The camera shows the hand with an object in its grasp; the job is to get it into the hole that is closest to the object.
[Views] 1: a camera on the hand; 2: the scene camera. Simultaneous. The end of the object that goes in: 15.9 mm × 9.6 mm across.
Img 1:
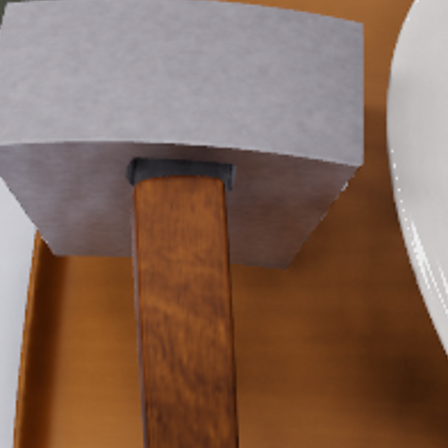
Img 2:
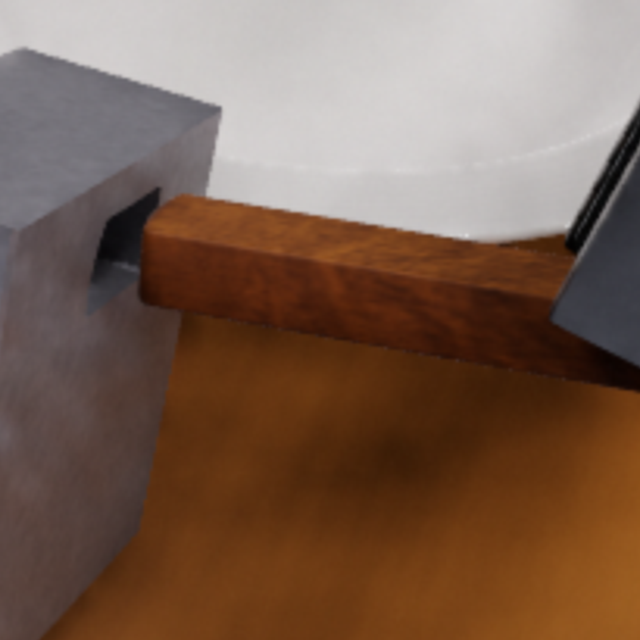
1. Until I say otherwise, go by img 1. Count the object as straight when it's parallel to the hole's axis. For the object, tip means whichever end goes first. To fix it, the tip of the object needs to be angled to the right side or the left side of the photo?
It needs to be angled to the right side.
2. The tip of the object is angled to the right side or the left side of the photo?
It is angled to the left side.
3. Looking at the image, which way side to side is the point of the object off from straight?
Left
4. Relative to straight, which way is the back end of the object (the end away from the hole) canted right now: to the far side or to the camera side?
Camera side
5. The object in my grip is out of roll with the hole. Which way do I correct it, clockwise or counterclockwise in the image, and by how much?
Clockwise, by 2°.
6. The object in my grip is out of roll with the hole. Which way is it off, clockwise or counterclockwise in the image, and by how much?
Counterclockwise, by 2°.
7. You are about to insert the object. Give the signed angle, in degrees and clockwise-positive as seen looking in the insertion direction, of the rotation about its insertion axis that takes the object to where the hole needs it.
+2°
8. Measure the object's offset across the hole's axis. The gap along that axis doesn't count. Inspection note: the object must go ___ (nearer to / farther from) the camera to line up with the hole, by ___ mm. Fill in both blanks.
Farther from, 1.8 mm
